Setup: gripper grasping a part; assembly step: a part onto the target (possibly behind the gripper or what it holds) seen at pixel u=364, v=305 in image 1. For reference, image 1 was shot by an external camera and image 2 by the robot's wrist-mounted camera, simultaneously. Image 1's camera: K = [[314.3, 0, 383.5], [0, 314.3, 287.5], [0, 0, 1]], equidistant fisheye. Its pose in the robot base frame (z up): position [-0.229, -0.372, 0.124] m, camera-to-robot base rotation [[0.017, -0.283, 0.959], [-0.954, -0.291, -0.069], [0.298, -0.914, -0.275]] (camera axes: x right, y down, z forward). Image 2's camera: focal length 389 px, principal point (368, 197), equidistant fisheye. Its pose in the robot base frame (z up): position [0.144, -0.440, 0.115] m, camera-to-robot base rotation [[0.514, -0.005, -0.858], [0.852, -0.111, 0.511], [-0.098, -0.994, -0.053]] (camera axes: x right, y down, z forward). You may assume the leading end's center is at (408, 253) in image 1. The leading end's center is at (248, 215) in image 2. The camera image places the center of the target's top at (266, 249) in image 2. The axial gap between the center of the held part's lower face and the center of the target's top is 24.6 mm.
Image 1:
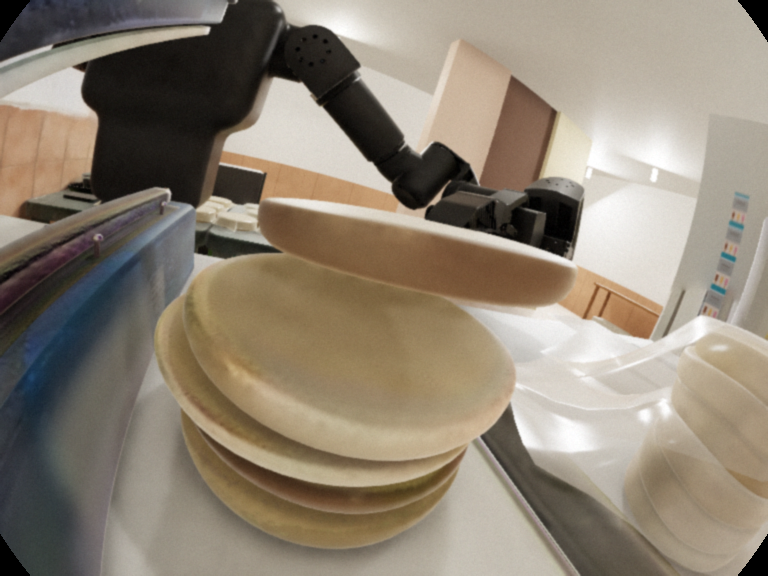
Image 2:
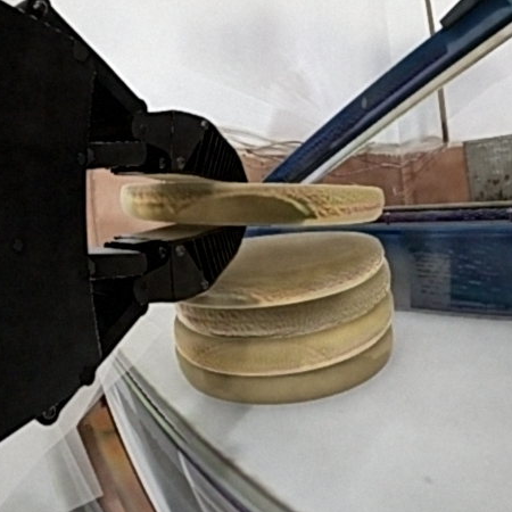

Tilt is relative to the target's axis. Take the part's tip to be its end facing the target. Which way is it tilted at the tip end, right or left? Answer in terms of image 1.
right
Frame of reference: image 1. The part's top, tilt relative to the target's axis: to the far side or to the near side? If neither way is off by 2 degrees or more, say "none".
none
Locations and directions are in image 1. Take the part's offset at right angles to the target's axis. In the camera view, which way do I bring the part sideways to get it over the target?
To the left
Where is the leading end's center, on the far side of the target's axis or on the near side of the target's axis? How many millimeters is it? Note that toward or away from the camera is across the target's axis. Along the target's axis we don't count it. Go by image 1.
23.0 mm to the far side
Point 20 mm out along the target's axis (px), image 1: (377, 263)
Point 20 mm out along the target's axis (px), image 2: (262, 218)
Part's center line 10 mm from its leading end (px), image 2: (248, 197)
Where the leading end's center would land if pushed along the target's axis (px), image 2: (254, 257)
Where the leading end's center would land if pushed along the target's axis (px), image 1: (393, 298)
